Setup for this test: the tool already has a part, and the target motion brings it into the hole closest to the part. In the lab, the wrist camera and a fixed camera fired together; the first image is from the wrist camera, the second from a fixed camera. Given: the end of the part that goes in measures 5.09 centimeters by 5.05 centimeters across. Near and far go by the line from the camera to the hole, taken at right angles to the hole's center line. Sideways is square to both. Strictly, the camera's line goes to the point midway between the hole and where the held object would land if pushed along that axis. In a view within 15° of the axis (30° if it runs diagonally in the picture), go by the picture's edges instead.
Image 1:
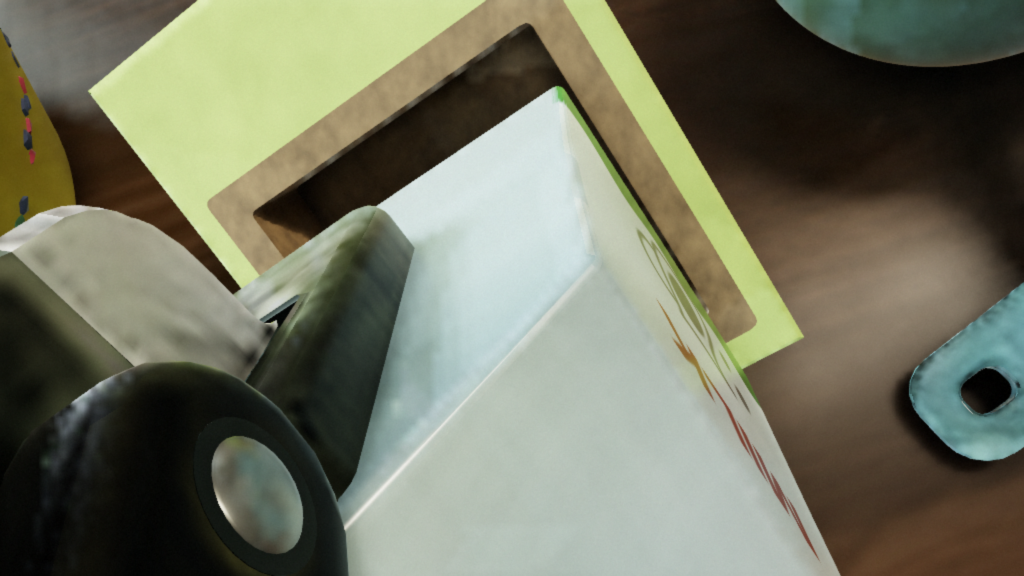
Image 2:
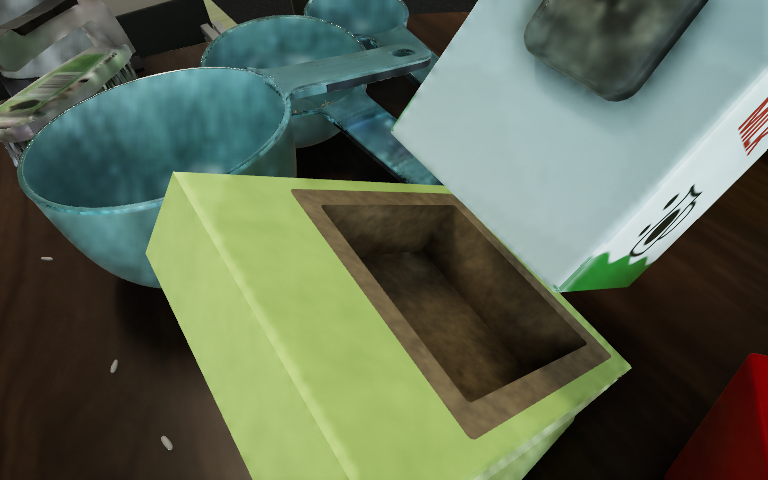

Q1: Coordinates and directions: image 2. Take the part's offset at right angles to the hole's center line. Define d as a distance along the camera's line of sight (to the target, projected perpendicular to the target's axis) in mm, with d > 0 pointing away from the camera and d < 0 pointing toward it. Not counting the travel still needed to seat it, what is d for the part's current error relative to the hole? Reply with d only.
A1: 8

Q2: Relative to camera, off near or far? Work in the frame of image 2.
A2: Far

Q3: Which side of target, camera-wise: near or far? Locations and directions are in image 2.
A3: Far.

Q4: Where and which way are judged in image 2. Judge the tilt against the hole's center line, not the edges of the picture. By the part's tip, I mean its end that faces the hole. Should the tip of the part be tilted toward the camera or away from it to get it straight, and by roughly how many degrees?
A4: Away from the camera, 8°
